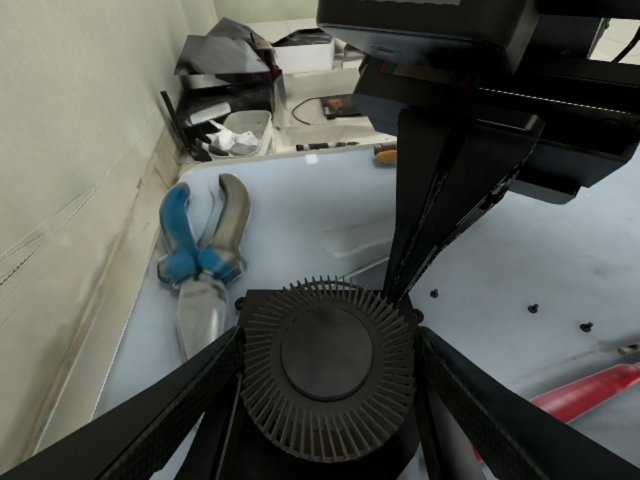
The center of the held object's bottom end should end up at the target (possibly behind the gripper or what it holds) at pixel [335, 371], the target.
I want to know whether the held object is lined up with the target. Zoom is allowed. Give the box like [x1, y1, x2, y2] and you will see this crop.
[170, 160, 490, 480]
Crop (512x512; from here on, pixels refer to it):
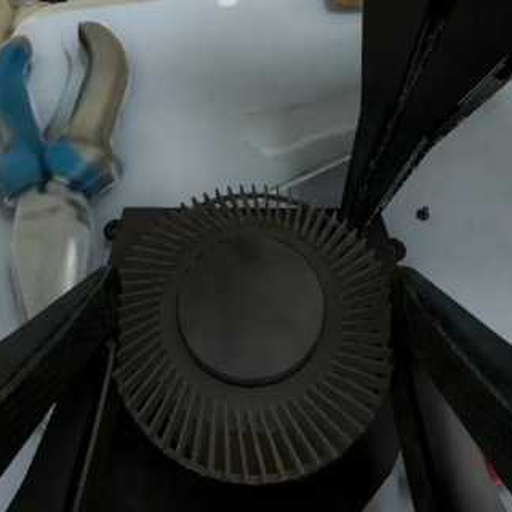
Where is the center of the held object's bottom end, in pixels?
(251, 309)
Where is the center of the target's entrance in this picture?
(264, 338)
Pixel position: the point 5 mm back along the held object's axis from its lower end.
(250, 300)
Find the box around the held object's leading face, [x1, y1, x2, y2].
[110, 194, 394, 484]
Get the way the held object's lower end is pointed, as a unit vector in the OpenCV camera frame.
[0.04, 0.69, 0.73]
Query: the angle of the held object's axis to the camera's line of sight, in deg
22.0
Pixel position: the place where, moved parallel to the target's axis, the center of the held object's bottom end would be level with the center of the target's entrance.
(255, 350)
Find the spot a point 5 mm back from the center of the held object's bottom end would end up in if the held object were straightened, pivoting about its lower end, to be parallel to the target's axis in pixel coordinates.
(250, 300)
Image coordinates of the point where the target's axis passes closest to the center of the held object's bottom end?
(262, 296)
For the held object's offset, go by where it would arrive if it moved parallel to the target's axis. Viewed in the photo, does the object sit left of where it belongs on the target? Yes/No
Yes
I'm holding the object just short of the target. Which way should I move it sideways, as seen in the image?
Right.
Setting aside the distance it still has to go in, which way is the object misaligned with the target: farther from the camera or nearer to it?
Nearer
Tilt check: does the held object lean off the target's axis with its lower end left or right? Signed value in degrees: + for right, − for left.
-1.0
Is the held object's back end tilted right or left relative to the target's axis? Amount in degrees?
1.0° right
